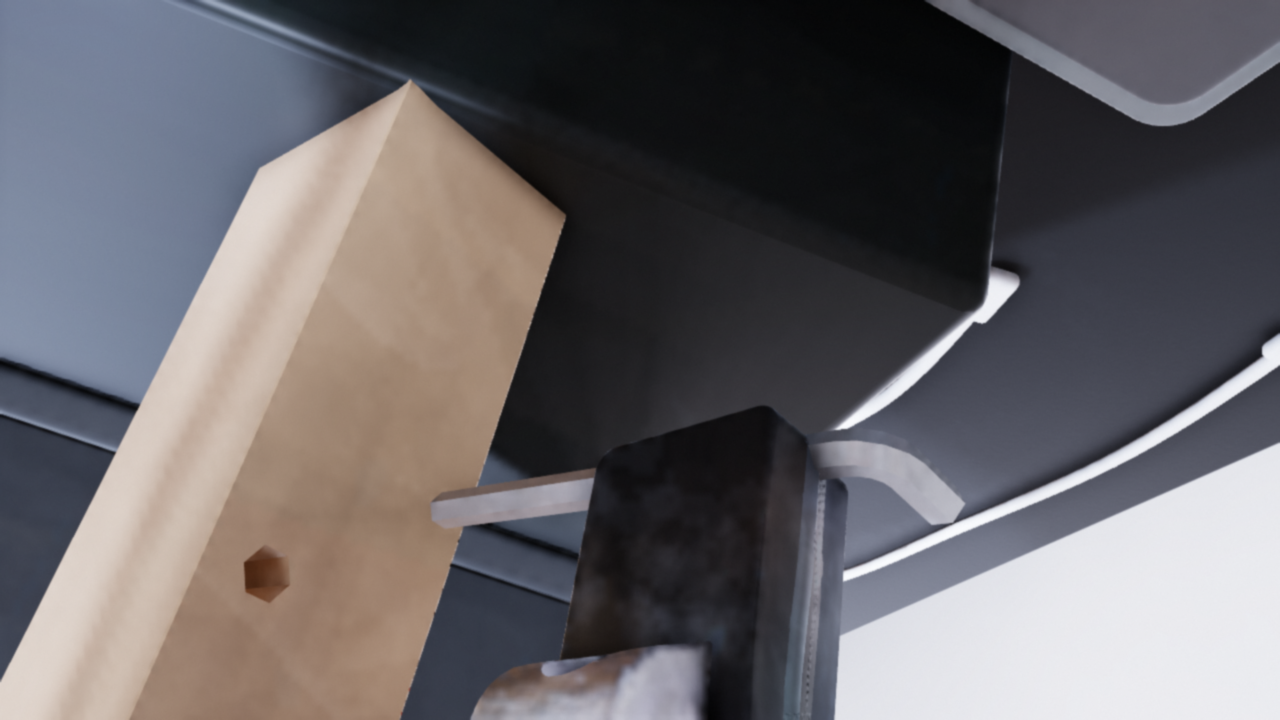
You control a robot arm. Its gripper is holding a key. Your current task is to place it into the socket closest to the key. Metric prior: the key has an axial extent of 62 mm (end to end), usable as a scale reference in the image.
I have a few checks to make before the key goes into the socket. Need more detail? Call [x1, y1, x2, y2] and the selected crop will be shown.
[200, 260, 660, 720]
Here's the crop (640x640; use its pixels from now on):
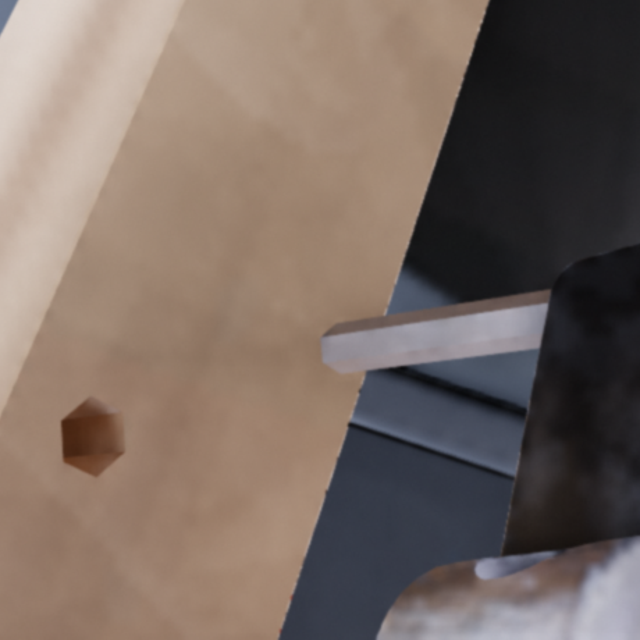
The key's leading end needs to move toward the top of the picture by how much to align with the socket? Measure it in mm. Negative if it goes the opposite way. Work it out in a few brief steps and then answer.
Leading end at (338, 348), socket at (93, 436)
Gap along the axis ≈ 32.3 mm
Pushed straight in, it lands at (140, 378)
Its miss has a component of 50.9 px toward the top of the picture
Scale that way ≈ 10.18 px/mm
Offset = 50.9 / 10.18 = 5.0 mm
Answer: -5.0
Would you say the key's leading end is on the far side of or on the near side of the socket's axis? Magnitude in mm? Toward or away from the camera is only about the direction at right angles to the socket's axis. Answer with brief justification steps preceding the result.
Leading end at (338, 348), socket at (93, 436)
Gap along the axis ≈ 32.3 mm
Pushed straight in, it lands at (140, 378)
Its miss has a component of 52.0 px to the far side
Scale that way ≈ 9.15 px/mm
Offset = 52.0 / 9.15 = 5.7 mm
Answer: Far side, 5.7 mm
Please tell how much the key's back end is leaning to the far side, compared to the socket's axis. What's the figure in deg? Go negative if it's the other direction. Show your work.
If it were straight, the key would be seen about 38° from end-on
It's seen about 41° from end-on
Its back end leans 41 - 38 = 3° to the far side, so its leading end points to the near side
Answer: 3
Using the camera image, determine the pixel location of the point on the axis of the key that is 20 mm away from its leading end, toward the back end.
(503, 325)
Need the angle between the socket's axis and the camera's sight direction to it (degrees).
30°
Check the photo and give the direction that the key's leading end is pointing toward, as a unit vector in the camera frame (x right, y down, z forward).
[-0.76, 0.17, 0.62]
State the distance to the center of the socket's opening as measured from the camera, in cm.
16.9 cm
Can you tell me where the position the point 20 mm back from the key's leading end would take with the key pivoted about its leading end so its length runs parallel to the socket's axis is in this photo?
(493, 324)
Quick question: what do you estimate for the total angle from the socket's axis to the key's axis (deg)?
3°
